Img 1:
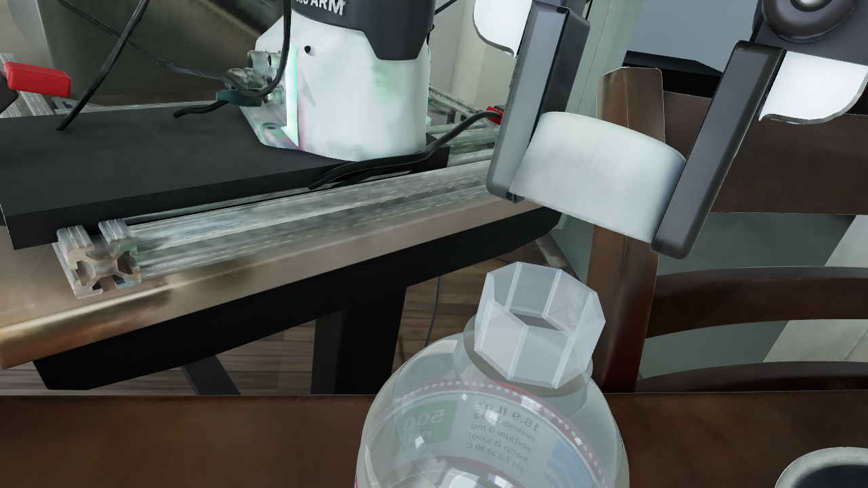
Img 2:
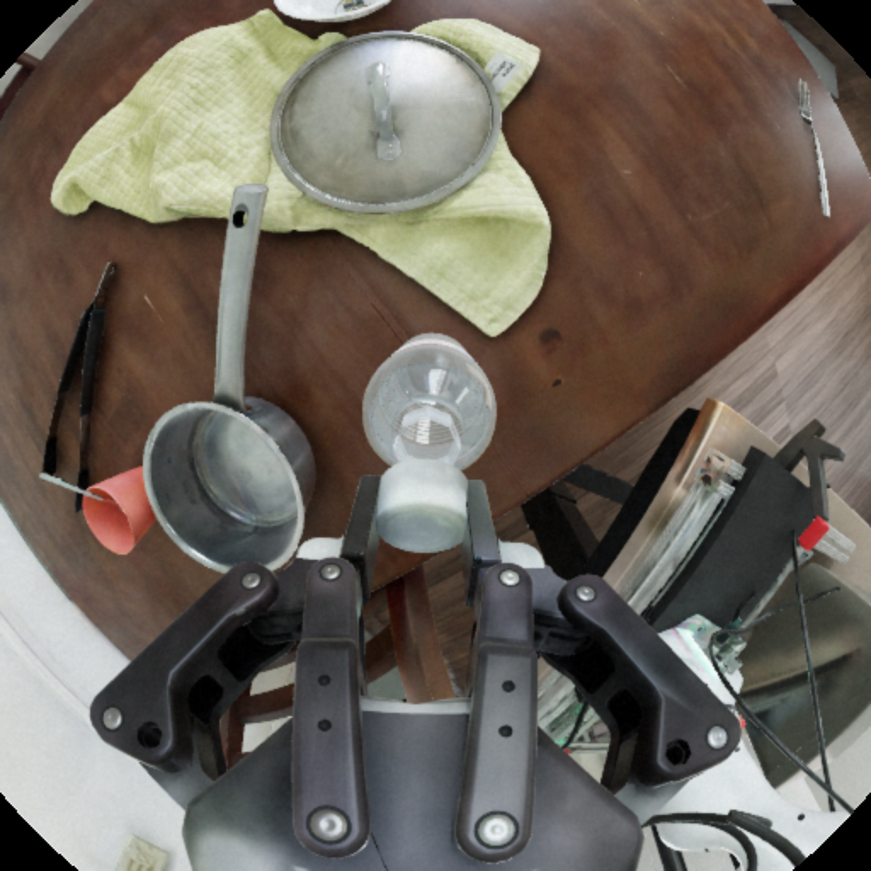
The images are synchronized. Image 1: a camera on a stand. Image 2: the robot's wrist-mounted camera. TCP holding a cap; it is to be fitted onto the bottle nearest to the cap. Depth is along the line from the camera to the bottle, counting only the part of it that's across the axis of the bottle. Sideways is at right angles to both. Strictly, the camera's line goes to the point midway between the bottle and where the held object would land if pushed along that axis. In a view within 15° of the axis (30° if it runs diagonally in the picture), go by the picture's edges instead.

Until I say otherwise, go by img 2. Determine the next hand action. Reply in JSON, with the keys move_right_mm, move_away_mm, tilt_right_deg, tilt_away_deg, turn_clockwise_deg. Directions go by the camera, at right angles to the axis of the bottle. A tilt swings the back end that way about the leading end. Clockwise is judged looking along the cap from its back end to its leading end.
{"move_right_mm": -0.3, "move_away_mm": -9.4, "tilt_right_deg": -1, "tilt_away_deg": -25, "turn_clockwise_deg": 0}
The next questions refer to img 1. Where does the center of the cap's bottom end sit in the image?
(579, 217)
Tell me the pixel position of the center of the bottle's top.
(544, 296)
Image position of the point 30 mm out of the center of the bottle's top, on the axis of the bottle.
(591, 155)
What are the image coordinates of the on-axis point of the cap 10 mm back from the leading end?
(598, 169)
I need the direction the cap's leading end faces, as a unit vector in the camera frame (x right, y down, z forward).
[-0.34, 0.93, 0.12]
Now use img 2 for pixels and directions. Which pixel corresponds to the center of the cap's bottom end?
(424, 488)
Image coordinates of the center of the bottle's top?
(426, 447)
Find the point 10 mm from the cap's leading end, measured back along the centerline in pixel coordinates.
(423, 513)
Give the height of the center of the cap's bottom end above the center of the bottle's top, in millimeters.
14
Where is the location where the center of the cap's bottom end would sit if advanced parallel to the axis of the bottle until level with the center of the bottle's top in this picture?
(425, 472)
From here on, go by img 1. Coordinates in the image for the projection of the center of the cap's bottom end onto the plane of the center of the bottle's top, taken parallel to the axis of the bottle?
(559, 275)
